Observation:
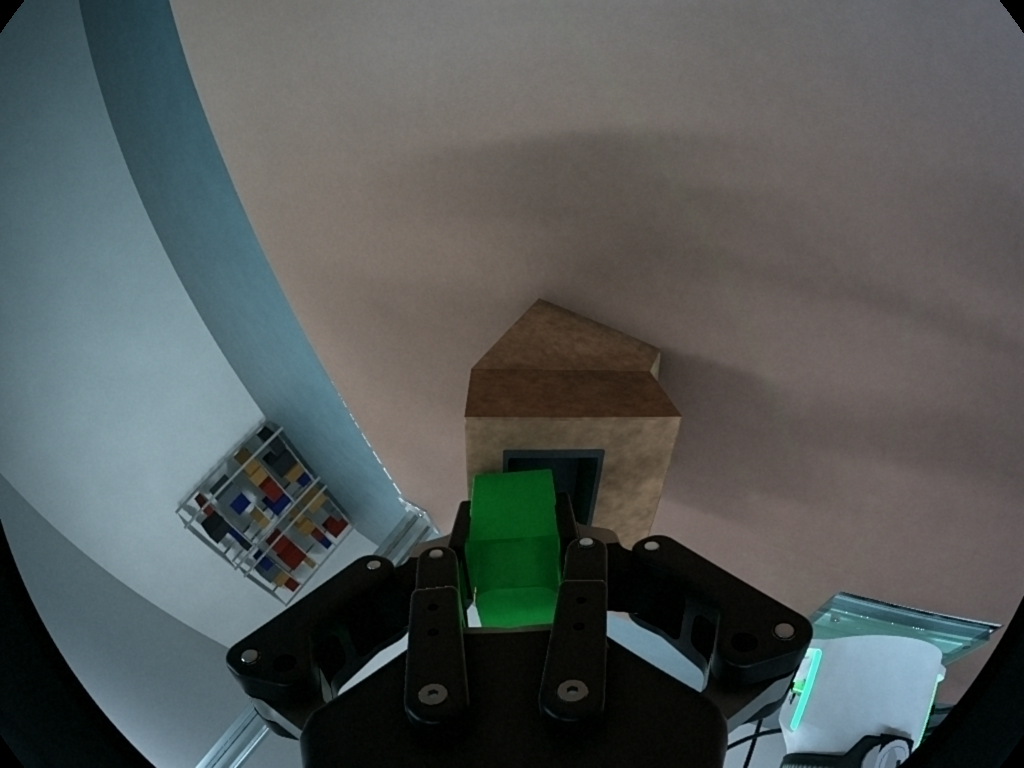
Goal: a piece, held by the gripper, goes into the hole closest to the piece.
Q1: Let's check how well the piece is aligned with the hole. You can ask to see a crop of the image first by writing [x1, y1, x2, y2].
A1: [360, 400, 640, 680]
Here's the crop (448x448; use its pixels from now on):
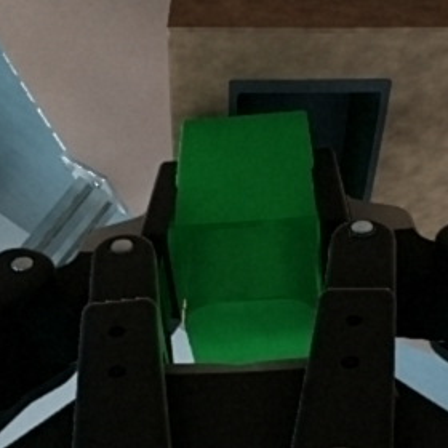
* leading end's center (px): (253, 203)
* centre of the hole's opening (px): (300, 190)
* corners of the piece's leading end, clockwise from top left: (181, 119), (306, 109), (313, 269), (211, 276)
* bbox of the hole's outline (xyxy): [233, 91, 382, 267]
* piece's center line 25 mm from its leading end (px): (256, 271)
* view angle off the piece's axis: 45 deg
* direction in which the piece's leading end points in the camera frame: [-0.01, -0.43, 0.90]
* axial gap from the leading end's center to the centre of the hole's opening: 2 mm
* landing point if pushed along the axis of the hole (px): (253, 198)
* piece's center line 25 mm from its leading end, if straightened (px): (257, 272)
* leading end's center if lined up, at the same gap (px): (301, 194)

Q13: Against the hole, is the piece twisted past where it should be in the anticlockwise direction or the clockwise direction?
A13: anticlockwise

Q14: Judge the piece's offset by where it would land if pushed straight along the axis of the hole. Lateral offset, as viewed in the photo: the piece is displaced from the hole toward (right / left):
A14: Left

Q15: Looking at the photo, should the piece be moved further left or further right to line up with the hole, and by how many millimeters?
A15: Further right, 13 mm

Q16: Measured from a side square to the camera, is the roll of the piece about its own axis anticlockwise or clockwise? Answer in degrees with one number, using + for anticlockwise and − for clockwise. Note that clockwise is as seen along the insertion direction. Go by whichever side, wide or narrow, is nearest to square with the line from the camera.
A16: 3
